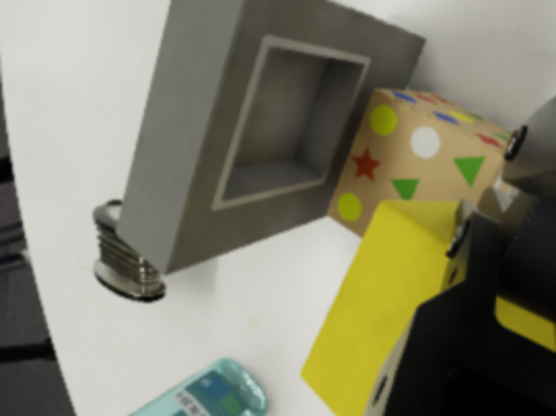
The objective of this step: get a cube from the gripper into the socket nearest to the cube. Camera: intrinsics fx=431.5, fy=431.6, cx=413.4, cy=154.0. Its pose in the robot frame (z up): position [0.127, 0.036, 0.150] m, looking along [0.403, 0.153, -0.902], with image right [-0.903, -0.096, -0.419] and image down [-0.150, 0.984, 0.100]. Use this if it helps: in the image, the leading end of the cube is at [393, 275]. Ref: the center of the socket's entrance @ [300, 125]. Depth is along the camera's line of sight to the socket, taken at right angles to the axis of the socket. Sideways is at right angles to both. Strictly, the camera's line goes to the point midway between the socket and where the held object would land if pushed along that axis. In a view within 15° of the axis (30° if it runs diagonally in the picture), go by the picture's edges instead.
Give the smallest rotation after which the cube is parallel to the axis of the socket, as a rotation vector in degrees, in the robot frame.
[-3, -9, -2]
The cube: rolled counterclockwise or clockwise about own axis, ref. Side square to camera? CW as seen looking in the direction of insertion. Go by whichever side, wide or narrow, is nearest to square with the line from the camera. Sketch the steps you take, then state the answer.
Across its leading end, its midline runs from [358, 346] to [430, 199]
Square to the camera, that would run from [338, 350] to [443, 206]
So it's rolled about 25° counterclockwise
Final answer: counterclockwise
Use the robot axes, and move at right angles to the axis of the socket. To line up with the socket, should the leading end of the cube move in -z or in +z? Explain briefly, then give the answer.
Move down in the image ≈ -23.9 mm, along [0.28, 0.85, 0.45]
Move away from the camera ≈ 3.0 mm, along [0.14, 0.43, -0.89]
z: -23.9 × 0.45 + 3.0 × -0.89 = -13.4 mm
Final answer: -z
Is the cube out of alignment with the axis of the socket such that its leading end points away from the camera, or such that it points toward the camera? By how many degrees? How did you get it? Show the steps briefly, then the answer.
If it were straight, the cube would be seen about 76° from end-on
It's seen about 67° from end-on
Its tail end leans 76 - 67 = 9° toward the camera, so its leading end points away from the camera
Final answer: away, 9 deg
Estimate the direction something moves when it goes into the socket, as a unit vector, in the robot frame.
[0.95, -0.32, 0.00]
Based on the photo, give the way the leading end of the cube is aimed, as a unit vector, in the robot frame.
[0.95, -0.28, -0.17]
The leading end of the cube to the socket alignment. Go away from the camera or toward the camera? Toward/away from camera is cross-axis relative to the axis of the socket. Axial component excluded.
away
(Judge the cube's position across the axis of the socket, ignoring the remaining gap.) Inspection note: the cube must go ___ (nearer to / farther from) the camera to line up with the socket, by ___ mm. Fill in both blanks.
Farther from, 3.0 mm
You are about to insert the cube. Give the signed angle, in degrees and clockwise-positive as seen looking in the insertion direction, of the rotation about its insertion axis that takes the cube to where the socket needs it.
-7°
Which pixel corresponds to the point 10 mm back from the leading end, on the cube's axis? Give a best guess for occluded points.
[420, 295]
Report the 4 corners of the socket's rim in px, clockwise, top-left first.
[268, 45], [365, 64], [322, 178], [220, 202]
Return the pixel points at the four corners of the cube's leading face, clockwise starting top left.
[379, 197], [465, 200], [402, 326], [295, 375]
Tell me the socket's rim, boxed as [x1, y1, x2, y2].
[220, 45, 365, 202]
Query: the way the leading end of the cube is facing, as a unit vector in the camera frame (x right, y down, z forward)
[-0.76, -0.43, 0.49]
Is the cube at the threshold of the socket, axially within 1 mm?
no
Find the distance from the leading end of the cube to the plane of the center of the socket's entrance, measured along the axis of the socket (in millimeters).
56.1 mm
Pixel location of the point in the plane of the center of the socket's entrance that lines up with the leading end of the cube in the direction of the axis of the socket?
[255, 181]
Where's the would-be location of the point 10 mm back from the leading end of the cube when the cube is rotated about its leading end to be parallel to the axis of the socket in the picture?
[422, 294]
